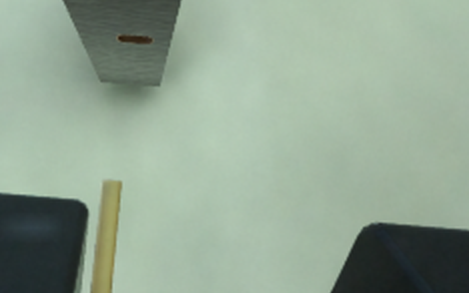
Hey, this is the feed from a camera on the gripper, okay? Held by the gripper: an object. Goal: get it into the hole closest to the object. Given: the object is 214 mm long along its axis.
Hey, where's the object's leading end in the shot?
[112, 180]
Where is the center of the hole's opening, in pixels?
[135, 39]
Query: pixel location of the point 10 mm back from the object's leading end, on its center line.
[107, 228]
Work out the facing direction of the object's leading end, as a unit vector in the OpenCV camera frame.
[0.09, -0.99, 0.12]
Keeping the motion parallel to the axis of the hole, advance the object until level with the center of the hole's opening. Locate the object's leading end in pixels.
[123, 35]
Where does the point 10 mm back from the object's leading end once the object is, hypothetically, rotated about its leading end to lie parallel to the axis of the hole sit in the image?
[108, 229]
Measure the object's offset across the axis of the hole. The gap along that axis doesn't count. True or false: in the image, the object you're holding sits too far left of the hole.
True
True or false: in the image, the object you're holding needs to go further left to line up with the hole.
False
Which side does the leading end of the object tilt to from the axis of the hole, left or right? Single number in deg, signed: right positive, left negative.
1
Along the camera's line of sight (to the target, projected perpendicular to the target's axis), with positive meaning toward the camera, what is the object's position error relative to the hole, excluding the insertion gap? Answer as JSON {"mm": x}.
{"mm": 3.1}
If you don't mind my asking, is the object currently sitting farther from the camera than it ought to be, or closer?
closer
